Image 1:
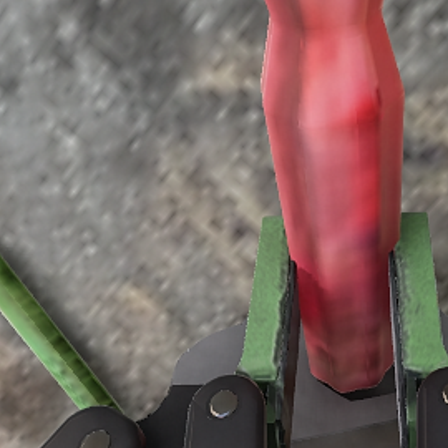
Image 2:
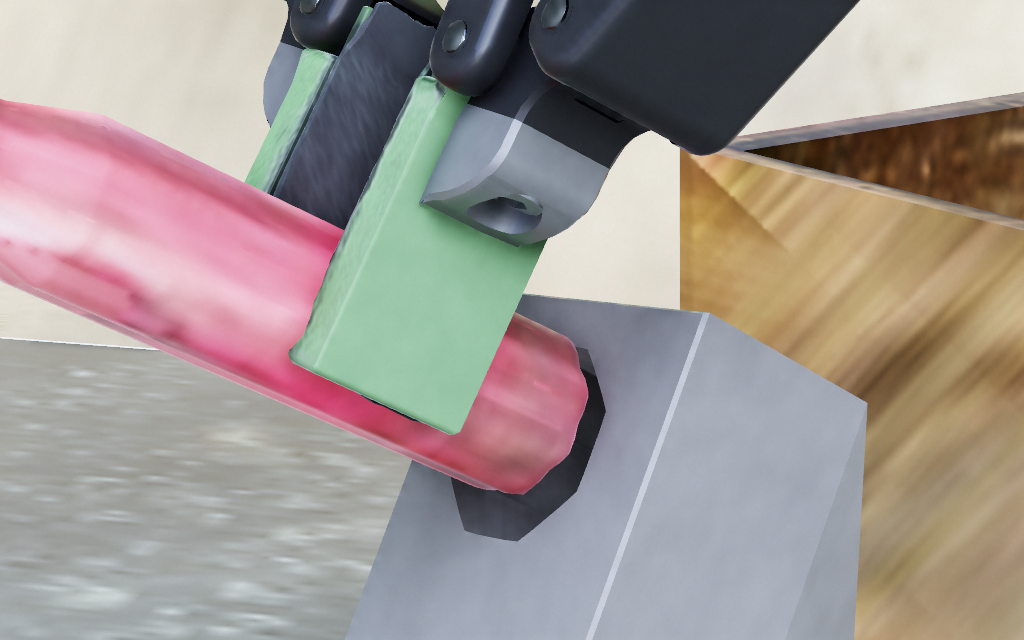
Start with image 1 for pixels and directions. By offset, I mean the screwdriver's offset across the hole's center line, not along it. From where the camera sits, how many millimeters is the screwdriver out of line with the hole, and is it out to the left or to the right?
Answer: 3.0 mm, to the left

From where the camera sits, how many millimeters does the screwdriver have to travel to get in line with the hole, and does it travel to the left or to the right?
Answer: 3.0 mm, to the right

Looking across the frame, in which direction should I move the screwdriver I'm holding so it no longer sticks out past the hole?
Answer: To the right.

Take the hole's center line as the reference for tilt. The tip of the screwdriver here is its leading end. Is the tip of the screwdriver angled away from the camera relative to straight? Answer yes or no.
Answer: no

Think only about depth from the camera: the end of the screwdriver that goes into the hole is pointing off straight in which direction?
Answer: Toward the camera

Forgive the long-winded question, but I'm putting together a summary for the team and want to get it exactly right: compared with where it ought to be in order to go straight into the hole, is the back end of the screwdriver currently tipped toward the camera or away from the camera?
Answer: Away

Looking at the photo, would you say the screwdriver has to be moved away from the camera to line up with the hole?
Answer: Yes

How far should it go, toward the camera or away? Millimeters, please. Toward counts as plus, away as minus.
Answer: -2.9 mm
